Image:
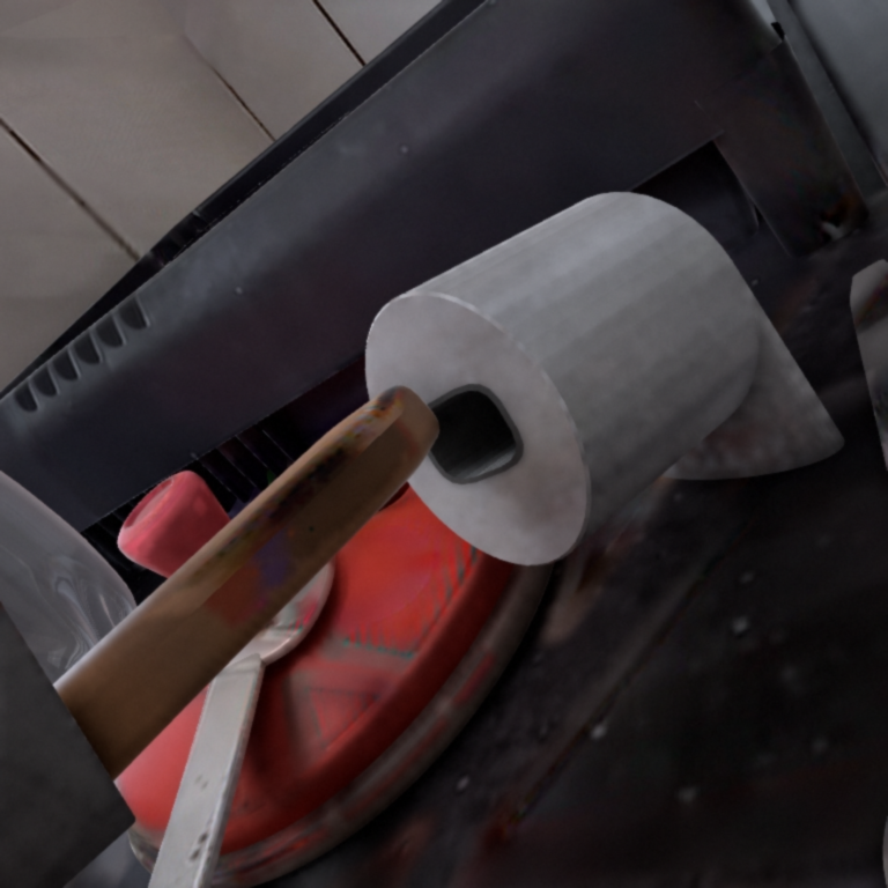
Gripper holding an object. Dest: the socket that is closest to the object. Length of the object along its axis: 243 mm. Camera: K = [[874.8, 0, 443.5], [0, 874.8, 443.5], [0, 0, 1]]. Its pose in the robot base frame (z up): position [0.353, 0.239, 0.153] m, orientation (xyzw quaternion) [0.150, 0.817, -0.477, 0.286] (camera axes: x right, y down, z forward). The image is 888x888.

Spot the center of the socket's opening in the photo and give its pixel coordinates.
[465, 436]

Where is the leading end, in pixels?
[406, 415]

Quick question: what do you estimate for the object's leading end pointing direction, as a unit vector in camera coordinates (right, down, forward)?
[0.54, -0.58, 0.61]

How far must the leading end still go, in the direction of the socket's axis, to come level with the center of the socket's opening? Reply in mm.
9.1 mm

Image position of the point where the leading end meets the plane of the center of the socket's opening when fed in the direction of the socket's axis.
[439, 394]

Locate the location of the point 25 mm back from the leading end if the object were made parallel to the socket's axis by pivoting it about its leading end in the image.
[304, 479]

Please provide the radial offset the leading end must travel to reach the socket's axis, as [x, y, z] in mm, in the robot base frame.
[0.5, 3.5, -9.2]

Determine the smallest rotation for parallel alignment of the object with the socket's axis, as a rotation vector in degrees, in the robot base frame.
[8, -4, -8]

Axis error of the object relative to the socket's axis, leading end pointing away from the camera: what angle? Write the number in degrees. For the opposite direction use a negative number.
6

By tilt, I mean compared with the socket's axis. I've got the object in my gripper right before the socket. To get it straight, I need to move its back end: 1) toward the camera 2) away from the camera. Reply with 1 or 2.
2

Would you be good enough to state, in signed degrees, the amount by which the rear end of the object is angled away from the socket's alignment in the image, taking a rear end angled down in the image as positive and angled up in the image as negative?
+10°

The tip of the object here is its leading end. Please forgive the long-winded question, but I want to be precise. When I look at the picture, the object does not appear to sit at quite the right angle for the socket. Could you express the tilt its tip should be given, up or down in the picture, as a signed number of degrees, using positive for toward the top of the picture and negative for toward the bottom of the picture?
-10°

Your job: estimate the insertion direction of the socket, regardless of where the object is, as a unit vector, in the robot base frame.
[-0.63, -0.72, -0.31]

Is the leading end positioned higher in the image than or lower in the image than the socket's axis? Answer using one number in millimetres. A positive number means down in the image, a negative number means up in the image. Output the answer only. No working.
-9.8

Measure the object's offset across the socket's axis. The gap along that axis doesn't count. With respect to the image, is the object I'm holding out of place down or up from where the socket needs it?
up
